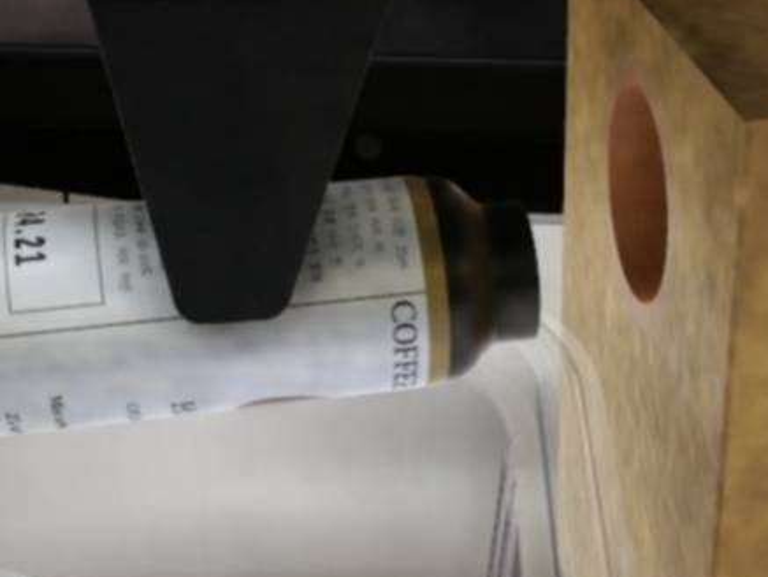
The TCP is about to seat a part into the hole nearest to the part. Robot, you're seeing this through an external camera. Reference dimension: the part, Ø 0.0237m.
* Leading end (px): (525, 270)
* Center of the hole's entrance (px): (636, 194)
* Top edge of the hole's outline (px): (627, 83)
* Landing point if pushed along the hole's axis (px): (665, 257)
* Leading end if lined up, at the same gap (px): (502, 205)
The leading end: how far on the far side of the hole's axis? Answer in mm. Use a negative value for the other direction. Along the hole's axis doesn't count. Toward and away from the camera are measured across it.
-11
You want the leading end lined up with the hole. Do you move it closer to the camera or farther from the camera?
Farther
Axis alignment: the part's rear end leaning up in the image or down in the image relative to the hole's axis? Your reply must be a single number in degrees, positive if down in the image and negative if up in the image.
1
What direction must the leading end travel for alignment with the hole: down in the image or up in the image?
Up
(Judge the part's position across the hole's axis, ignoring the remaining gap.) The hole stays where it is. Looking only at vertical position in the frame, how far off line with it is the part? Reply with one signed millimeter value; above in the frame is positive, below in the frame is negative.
-8 mm
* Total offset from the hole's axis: 13 mm
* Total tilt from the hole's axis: 1 degree
